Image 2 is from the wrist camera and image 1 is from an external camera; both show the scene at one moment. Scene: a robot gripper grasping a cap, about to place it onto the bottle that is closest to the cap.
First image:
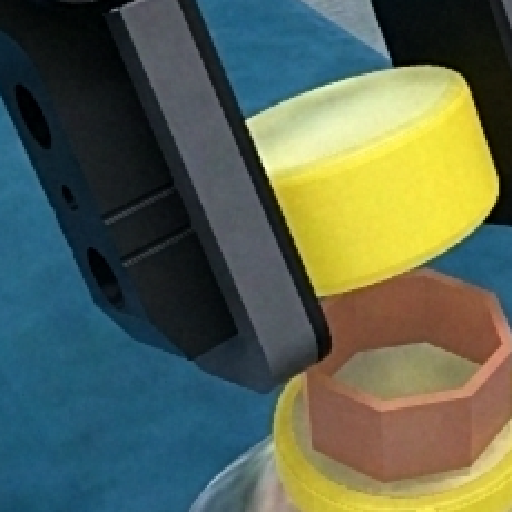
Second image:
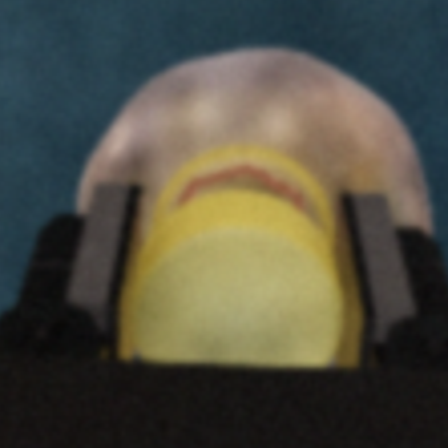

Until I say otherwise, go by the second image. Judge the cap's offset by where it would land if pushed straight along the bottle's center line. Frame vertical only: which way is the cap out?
Toward the bottom

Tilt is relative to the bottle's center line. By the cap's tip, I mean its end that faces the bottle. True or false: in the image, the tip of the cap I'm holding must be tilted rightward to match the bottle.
True

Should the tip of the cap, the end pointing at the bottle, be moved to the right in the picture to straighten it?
Yes

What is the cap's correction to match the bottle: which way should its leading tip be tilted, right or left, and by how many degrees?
Right, 5 degrees

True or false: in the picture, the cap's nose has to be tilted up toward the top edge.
False

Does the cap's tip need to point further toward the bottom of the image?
Yes
